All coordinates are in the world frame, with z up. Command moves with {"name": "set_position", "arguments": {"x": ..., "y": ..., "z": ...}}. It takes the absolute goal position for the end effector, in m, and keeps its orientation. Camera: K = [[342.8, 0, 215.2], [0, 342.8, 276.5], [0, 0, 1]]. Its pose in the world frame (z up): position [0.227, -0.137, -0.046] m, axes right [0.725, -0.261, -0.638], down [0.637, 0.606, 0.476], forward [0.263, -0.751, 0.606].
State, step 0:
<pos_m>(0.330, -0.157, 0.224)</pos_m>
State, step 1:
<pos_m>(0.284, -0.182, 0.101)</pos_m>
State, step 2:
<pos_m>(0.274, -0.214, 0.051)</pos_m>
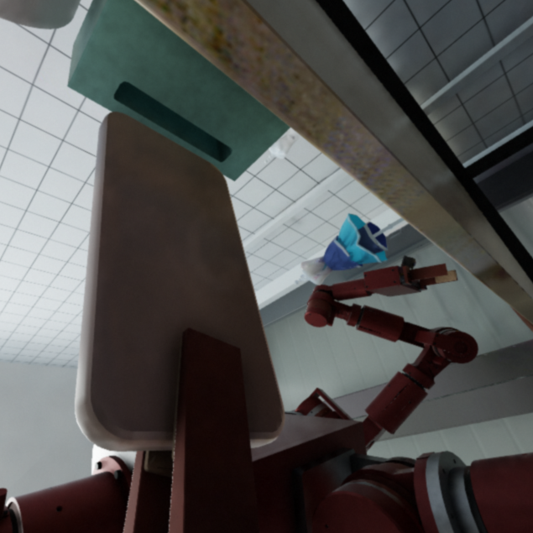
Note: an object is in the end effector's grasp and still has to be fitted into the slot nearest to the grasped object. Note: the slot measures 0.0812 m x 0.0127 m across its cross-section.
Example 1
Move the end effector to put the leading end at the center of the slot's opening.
{"name": "set_position", "arguments": {"x": 0.271, "y": -0.229, "z": 0.044}}

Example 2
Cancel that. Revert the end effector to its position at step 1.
{"name": "set_position", "arguments": {"x": 0.284, "y": -0.182, "z": 0.101}}

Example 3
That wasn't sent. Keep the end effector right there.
{"name": "set_position", "arguments": {"x": 0.274, "y": -0.214, "z": 0.051}}
